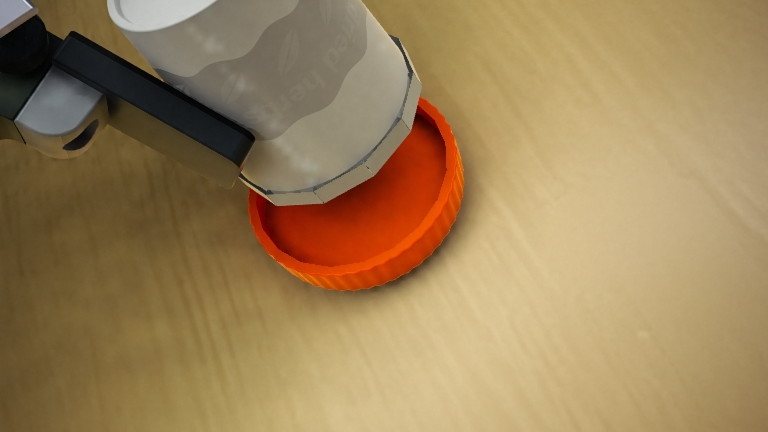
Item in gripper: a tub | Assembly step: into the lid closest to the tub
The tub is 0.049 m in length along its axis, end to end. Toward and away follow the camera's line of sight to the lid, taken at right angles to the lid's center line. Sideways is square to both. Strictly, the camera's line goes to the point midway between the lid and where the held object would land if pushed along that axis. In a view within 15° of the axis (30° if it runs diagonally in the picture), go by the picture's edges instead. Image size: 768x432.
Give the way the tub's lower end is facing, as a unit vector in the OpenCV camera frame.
[0.43, 0.51, 0.74]
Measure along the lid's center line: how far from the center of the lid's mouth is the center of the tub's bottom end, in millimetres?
15 mm
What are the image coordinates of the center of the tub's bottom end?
(326, 118)
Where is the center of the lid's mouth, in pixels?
(348, 174)
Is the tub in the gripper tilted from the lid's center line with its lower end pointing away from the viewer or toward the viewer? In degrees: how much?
7° toward
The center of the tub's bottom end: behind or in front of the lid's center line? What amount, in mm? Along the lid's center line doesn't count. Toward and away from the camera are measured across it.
4 mm behind
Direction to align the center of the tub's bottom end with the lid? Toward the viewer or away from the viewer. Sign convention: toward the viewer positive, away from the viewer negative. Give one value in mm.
+4
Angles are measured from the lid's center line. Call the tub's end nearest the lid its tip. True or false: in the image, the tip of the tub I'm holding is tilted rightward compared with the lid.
True
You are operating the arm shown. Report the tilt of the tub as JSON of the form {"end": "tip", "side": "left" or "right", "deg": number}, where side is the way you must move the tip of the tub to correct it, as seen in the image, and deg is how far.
{"end": "tip", "side": "left", "deg": 5}
